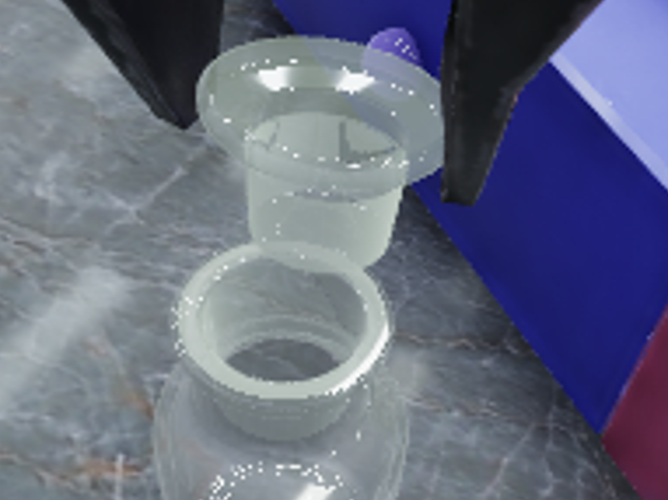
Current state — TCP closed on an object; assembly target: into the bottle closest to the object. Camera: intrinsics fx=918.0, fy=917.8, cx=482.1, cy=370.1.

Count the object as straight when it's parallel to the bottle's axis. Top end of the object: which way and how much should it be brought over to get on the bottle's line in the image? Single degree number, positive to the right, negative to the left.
-2°

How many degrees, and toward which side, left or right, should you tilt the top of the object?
2 degrees, left

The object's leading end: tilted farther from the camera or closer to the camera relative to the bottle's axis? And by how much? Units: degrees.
closer, 9°

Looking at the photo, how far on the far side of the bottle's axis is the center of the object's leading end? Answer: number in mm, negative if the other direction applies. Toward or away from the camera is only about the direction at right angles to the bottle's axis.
+14.5

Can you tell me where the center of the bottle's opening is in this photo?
(283, 314)

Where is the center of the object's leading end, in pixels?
(320, 230)

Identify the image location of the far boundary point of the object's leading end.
(320, 190)

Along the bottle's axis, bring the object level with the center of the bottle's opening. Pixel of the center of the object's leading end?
(319, 248)
